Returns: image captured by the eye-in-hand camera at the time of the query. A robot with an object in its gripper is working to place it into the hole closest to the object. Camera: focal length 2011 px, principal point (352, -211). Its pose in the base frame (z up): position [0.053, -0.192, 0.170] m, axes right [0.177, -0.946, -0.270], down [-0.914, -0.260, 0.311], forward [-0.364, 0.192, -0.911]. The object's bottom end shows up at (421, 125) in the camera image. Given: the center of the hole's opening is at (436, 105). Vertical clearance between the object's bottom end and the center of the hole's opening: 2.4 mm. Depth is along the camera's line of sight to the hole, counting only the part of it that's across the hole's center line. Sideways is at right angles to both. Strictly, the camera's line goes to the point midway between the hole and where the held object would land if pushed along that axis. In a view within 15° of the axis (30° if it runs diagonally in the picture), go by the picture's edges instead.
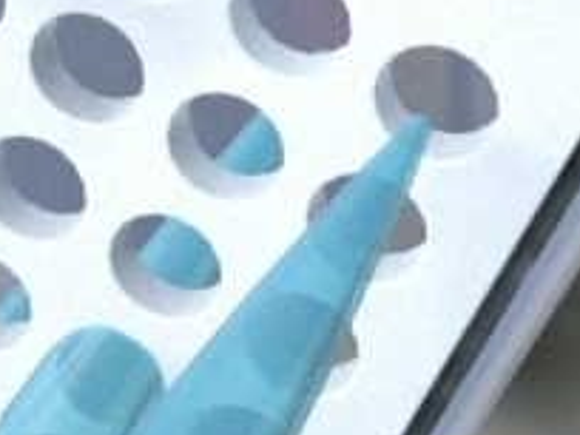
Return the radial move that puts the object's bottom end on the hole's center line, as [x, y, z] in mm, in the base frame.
[0.3, -0.3, 0.0]
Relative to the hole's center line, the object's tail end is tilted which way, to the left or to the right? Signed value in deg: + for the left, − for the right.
3
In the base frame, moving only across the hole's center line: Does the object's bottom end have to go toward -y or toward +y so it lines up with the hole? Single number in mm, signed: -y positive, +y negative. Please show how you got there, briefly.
Move to the right ≈ 0.2 mm, along [-0.22, -0.98, 0.00]
Move further from the camera ≈ -0.4 mm, along [-0.98, 0.22, 0.00]
y: 0.2 × -0.98 + -0.4 × 0.22 = -0.3 mm
Answer: 0.3
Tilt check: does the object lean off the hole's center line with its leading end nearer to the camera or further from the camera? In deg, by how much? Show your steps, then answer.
Leading end at (421, 125)
30 mm back along its center line: (259, 376)
If it were straight, that would be at (270, 418)
The difference has a component of 30.2 px nearer to the camera
At about 16.91 px/mm, that's 30.2 / 16.91 = 1.8 mm
Its tail end leans asin(1.8 / 30) = 3° that way, so its leading end points further from the camera
Answer: further, 3°
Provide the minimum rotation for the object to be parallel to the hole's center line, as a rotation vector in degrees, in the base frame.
[2, -4, 0]
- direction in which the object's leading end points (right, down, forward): [0.29, -0.24, 0.93]
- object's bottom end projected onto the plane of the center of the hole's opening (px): (430, 107)
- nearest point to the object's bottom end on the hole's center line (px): (426, 123)
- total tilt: 4°
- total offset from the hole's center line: 0.4 mm
